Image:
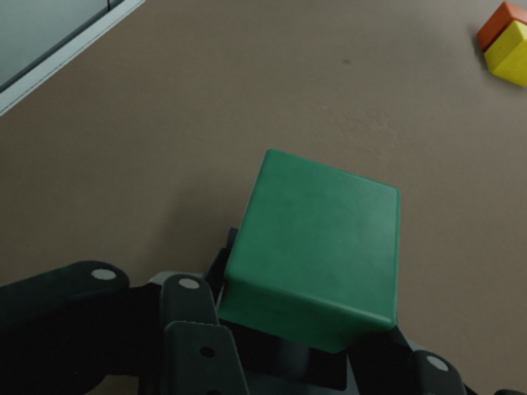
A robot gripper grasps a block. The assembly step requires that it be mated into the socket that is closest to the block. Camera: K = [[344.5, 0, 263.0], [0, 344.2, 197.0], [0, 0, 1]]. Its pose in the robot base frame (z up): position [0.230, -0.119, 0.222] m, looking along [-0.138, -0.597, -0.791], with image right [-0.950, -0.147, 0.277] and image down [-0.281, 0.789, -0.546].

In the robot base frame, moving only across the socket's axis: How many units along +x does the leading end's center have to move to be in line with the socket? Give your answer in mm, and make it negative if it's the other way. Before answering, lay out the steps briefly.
Move right ≈ 5.9 mm, along [-0.99, -0.15, 0.00]
Move toward the bottom of the picture ≈ 12.7 mm, along [-0.15, 0.99, 0.00]
x: 5.9 × -0.99 + 12.7 × -0.15 = -7.7 mm
So: -7.7

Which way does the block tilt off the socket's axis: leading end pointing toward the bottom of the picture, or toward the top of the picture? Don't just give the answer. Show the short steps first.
Leading end at (287, 278)
30 mm back along its center line: (307, 250)
If it were straight, that would be at (315, 248)
The difference has a component of 3.0 px toward the bottom of the picture
At about 2.53 px/mm, that's 3.0 / 2.53 = 1.2 mm
Its rear end leans asin(1.2 / 30) = 2° that way, so its leading end points toward the top of the picture
So: Up

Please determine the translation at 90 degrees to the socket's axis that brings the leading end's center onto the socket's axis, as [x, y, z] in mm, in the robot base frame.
[-7.8, 11.6, 0.0]

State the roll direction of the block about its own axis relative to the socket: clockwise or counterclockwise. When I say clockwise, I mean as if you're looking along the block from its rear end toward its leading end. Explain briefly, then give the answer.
Across its leading end, its midline runs from (232, 260) to (342, 295)
Matched to the socket, that would run from (231, 265) to (342, 290)
So it's rolled about 5° clockwise
So: Clockwise

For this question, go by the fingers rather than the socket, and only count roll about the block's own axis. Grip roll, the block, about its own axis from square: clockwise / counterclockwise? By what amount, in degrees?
0°

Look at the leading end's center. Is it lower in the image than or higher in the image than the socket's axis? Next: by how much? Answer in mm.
Higher, 12.7 mm

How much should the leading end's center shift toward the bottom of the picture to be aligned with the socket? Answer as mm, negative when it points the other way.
12.7

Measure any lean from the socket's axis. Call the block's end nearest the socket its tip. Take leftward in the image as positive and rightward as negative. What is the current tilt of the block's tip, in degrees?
-6°

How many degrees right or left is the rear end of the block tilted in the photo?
6° left.
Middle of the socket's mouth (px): (293, 315)
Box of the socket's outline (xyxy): [226, 249, 346, 392]
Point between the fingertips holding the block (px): (291, 290)
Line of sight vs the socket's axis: 26°
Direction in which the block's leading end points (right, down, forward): [-0.17, 0.53, 0.83]
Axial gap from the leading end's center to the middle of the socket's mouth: 10.3 mm
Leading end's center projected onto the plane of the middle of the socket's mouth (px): (280, 286)
